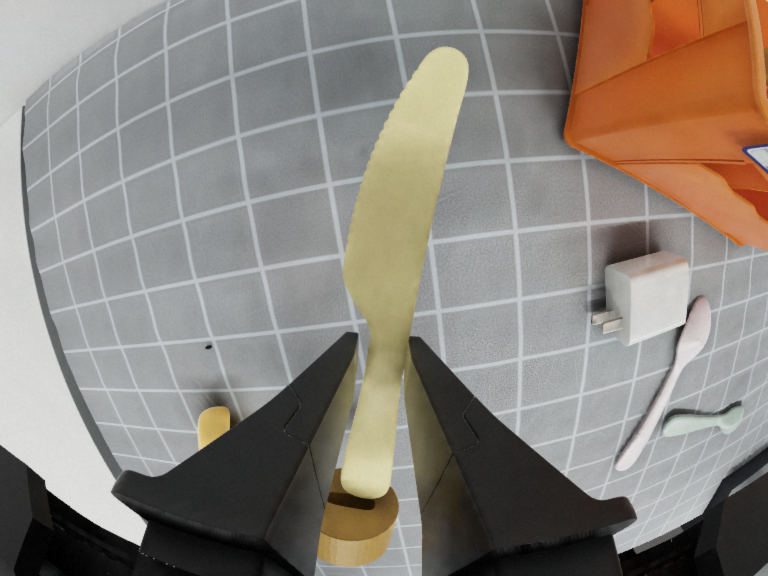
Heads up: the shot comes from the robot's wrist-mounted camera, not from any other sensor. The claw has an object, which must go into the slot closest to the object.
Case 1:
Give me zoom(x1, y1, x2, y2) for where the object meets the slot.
zoom(250, 350, 460, 560)
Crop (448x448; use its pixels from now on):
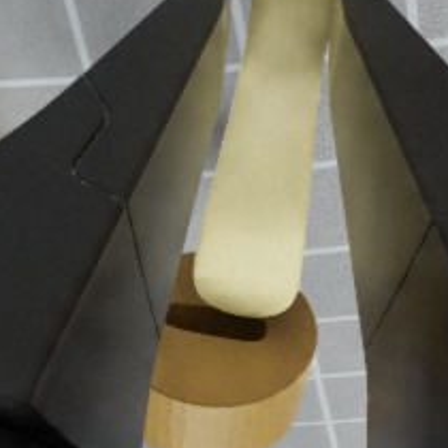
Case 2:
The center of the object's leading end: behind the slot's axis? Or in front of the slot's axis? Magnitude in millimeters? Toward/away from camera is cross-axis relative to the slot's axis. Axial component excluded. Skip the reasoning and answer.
behind, 2 mm
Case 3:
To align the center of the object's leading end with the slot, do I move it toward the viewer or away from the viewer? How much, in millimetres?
toward, 2 mm
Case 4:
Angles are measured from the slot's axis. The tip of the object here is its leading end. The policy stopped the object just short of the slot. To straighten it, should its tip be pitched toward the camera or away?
Its tip should be pitched toward the camera.
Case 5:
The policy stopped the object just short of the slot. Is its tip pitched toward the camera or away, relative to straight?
Its tip is pitched away from the camera.
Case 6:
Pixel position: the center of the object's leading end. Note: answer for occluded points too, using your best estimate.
(241, 311)
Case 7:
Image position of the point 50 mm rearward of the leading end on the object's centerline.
(262, 169)
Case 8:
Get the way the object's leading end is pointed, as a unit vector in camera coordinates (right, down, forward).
[-0.12, 0.91, 0.40]
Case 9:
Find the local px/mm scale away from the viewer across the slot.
3.3
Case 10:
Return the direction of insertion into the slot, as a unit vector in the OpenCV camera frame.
[-0.12, 0.96, 0.27]
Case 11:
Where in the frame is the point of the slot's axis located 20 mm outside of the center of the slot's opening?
(219, 265)
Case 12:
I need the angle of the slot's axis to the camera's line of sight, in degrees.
38 degrees
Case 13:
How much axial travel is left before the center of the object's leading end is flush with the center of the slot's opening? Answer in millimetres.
3 mm
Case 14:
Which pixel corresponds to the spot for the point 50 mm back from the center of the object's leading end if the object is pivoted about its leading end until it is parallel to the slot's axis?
(263, 143)
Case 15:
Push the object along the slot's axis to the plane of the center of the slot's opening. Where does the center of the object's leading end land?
(240, 318)
